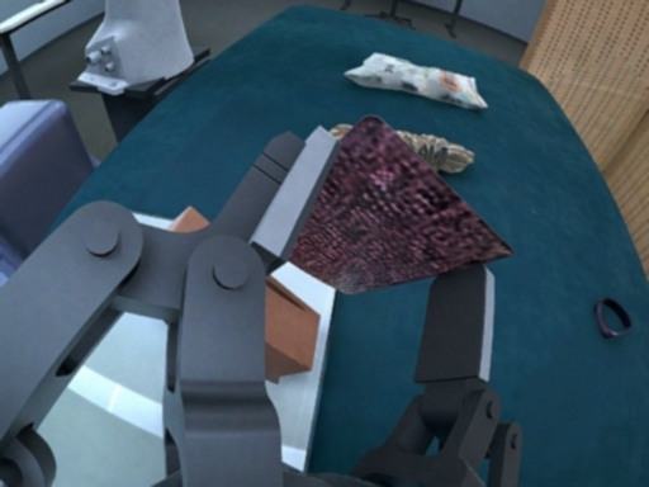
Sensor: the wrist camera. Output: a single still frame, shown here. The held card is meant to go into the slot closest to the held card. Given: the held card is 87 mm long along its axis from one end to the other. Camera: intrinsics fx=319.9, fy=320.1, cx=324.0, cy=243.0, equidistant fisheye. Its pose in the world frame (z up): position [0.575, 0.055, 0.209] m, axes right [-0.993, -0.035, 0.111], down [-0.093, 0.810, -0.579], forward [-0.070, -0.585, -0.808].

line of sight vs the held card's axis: 28°

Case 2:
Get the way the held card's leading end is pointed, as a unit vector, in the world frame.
[0.41, -0.27, -0.87]
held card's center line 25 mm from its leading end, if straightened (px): (344, 244)

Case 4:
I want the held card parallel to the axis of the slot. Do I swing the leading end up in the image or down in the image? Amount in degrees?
1° down

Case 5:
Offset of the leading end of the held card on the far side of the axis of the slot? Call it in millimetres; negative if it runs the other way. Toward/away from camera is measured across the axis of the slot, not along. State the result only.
+1.6

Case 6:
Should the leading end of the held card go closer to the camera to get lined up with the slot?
yes

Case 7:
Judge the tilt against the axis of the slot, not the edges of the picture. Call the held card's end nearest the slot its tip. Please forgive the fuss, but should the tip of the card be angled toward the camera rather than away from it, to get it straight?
Yes
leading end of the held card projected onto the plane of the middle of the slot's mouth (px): (268, 281)
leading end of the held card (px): (299, 266)
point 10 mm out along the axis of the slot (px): (280, 275)
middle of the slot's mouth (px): (266, 281)
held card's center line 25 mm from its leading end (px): (327, 254)

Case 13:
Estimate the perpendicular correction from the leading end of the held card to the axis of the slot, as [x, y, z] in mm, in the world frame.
[0.8, 1.0, 0.9]
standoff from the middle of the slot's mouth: 20.7 mm
